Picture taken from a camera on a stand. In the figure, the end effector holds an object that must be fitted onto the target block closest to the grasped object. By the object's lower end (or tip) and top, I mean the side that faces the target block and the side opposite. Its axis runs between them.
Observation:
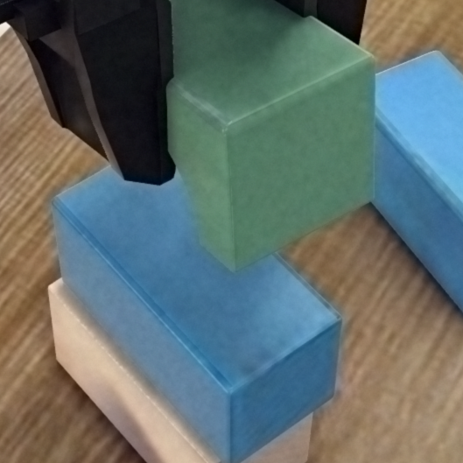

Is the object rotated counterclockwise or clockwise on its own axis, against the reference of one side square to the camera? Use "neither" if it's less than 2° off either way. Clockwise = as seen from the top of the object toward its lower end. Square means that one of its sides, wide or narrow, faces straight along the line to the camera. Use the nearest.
counterclockwise
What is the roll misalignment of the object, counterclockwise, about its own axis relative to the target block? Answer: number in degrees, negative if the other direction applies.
-2.8
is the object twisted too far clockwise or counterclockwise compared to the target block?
clockwise
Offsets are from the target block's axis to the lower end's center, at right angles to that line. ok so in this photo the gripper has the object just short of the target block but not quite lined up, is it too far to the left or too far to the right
too far to the right
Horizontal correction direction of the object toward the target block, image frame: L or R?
L
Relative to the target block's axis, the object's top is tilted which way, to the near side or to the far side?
far side
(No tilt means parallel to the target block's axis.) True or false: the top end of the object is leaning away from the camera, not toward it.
True
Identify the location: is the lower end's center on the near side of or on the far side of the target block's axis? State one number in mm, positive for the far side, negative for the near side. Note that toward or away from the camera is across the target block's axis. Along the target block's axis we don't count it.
-3.8
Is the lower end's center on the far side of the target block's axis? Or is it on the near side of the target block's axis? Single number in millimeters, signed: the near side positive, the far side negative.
3.8
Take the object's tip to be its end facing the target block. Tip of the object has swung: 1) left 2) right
2
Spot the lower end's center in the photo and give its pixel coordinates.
(204, 153)
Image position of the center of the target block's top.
(191, 254)
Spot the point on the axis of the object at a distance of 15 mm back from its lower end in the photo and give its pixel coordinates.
(196, 86)
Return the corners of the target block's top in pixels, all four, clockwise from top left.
(46, 196), (159, 134), (348, 317), (229, 395)
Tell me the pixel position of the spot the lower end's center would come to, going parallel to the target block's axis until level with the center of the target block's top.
(203, 269)
